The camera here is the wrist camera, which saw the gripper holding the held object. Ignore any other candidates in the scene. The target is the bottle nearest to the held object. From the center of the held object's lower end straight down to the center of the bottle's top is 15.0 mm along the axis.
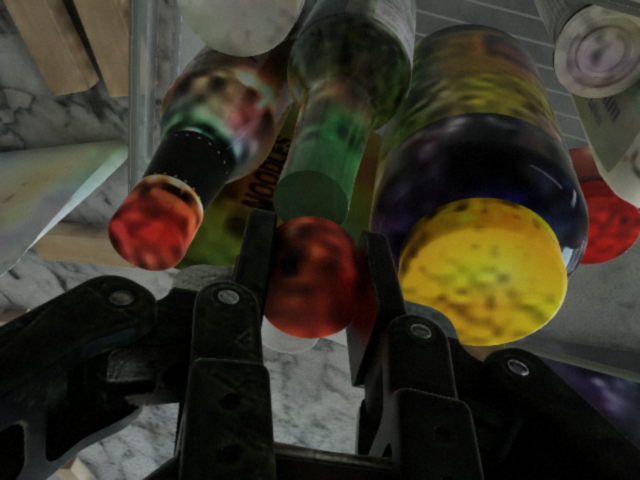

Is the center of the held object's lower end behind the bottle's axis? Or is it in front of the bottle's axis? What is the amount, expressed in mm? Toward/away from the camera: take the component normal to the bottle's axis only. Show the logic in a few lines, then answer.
Leading end at [310, 257], bottle at [310, 204]
Gap along the axis ≈ 15.0 mm
Pushed straight on, it lands at [319, 223]
Its miss has a component of 16.1 px away from the viewer
Scale that way ≈ 2.91 px/mm
Offset = 16.1 / 2.91 = 5.5 mm
So: behind, 5.5 mm
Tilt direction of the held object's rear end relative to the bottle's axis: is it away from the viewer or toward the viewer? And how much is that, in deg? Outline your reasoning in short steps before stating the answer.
If it were straight, the held object would be seen about 40° from end-on
It's seen about 34° from end-on
Its rear end leans 40 - 34 = 6° toward the viewer, so its leading end points away from the viewer
So: toward, 6°
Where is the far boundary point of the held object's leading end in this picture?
[300, 293]
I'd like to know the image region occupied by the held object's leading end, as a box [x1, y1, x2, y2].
[263, 215, 357, 294]
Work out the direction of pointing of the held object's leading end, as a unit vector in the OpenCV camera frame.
[0.00, -0.54, 0.84]
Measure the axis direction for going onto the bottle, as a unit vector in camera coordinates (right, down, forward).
[0.15, -0.60, 0.78]
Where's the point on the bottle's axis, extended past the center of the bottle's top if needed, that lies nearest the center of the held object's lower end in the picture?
[301, 237]
